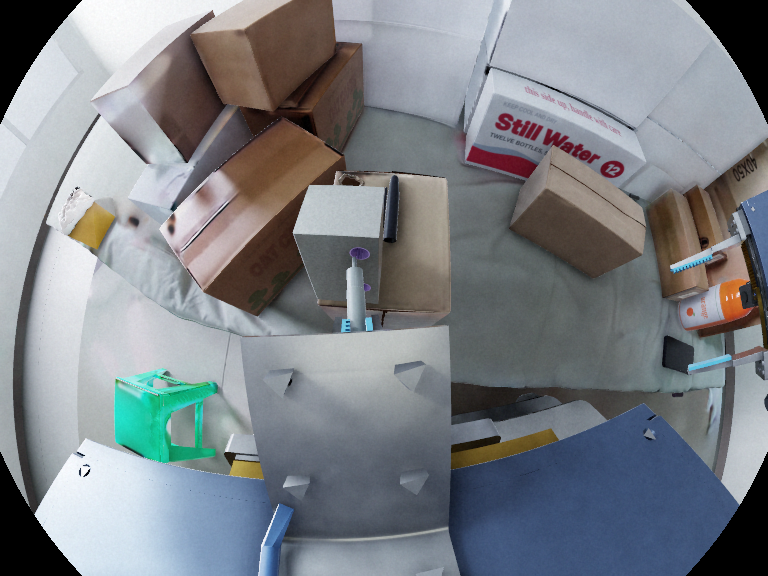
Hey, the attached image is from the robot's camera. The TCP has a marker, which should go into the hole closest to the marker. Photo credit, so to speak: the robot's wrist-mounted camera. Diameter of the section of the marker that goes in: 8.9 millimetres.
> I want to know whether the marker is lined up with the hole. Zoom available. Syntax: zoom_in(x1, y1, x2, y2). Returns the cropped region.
zoom_in(300, 220, 400, 320)
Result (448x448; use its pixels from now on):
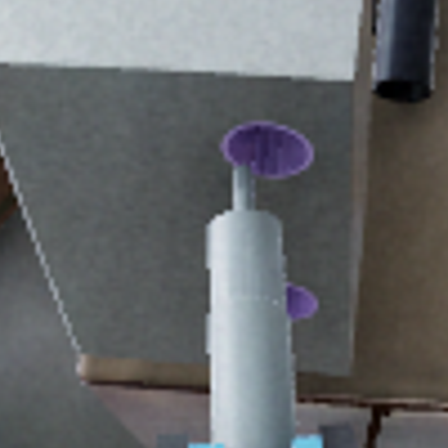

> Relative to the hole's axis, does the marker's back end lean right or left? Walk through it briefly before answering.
Leading end at x=242, y=166
30 mm back along its center line: x=252, y=378
If it were straight, that would be at x=211, y=376
The difference has a component of 41.2 px right
At about 8.59 px/mm, that's 41.2 / 8.59 = 4.8 mm
Its back end leans asin(4.8 / 30) = 9° that way, so its leading end points left
=> right

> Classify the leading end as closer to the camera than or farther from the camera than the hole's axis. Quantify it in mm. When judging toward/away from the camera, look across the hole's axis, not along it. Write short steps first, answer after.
Leading end at x=242, y=166, hole at x=267, y=150
Gap along the axis ≈ 3.4 mm
Pushed straight in, it lands at x=245, y=144
Its miss has a component of 3.1 px closer to the camera
Scale that way ≈ 4.49 px/mm
Offset = 3.1 / 4.49 = 0.7 mm
=> closer, 0.7 mm

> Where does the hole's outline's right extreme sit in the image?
x=308, y=156

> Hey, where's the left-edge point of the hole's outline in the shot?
x=226, y=144

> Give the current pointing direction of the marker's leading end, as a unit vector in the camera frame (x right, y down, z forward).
[-0.09, -0.88, 0.47]

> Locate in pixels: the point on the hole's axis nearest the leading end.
x=264, y=172

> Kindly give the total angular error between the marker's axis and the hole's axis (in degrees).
9°
